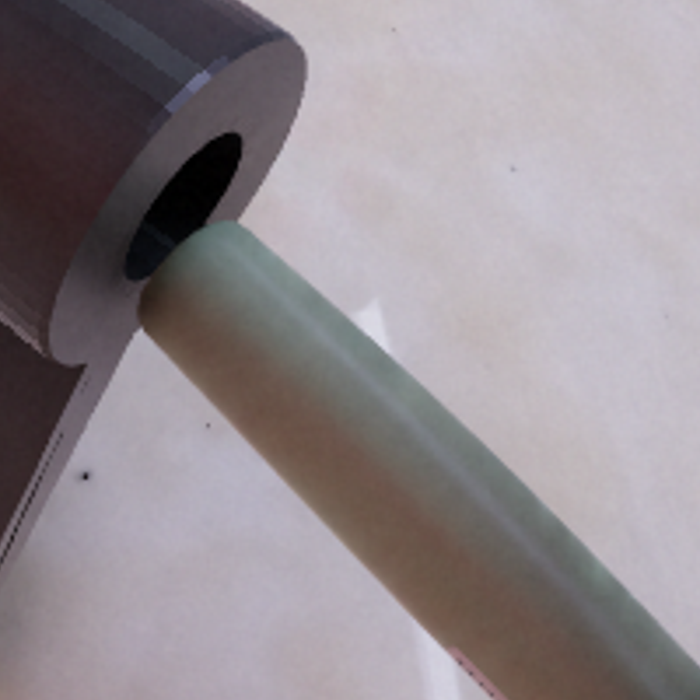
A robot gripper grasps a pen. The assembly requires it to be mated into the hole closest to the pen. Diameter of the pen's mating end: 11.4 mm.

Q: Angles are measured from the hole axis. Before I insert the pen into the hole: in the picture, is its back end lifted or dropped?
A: Dropped

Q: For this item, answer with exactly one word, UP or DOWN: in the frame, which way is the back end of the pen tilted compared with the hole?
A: DOWN

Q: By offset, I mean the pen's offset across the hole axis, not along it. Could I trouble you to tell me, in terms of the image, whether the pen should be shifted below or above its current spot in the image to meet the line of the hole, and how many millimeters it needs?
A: Above, 3.3 mm

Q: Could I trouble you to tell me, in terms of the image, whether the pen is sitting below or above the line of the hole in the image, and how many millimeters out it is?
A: Below, 3.3 mm

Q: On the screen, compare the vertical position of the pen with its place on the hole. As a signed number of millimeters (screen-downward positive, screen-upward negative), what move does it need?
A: -3.3 mm
